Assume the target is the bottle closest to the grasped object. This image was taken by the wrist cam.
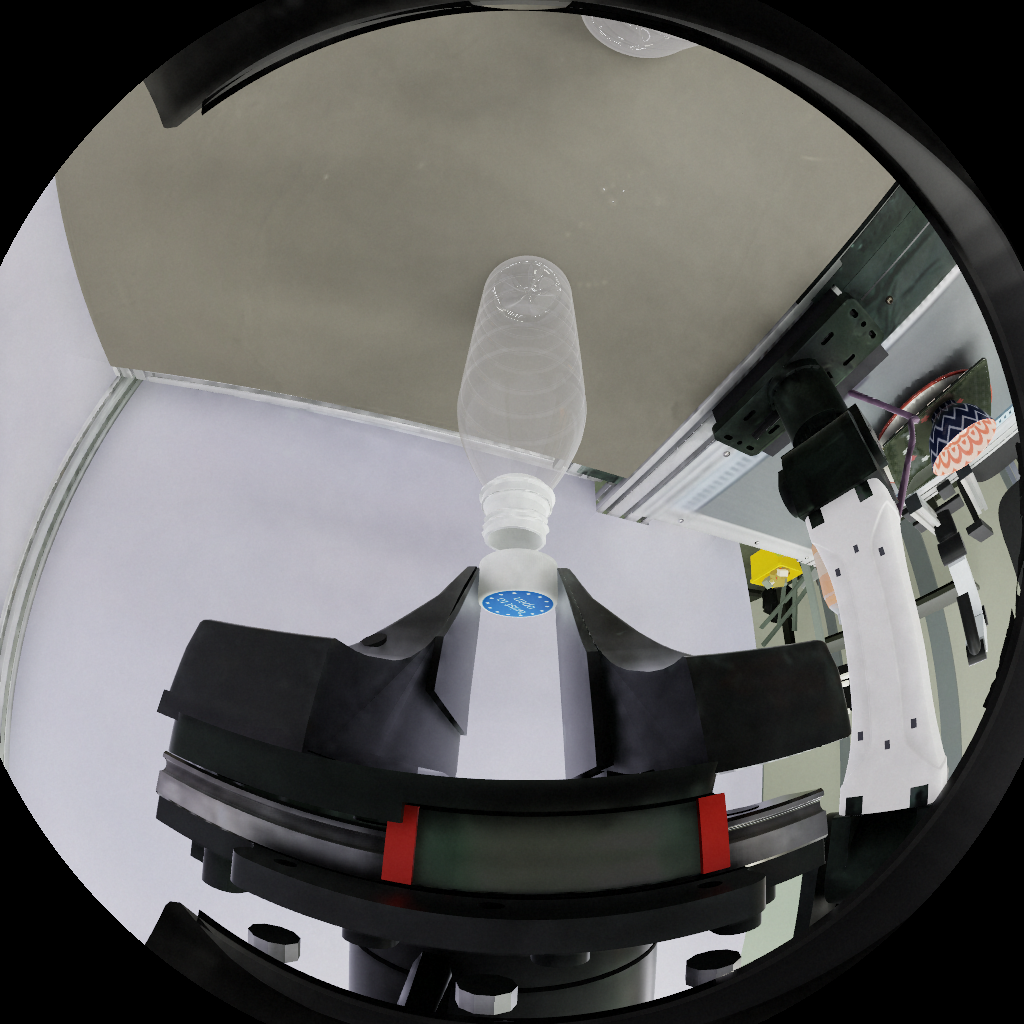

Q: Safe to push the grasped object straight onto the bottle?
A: No. Swing the grasped object's back end 4.6 deg away from the viewer, pivoting on its leading end. Shift the grasped object 2 mm to the left. Then push it straight on.

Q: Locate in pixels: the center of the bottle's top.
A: [514, 541]

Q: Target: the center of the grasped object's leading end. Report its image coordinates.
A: [518, 567]

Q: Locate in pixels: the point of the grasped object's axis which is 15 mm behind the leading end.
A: [517, 603]

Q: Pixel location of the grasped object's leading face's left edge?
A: [479, 566]

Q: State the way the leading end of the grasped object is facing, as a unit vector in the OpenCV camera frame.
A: [0.03, -0.81, 0.58]

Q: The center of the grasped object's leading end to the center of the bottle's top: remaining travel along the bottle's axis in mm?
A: 11 mm

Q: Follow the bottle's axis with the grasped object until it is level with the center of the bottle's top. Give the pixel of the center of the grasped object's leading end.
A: [519, 542]

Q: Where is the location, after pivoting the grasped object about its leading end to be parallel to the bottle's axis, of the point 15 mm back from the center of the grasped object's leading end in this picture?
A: [516, 604]
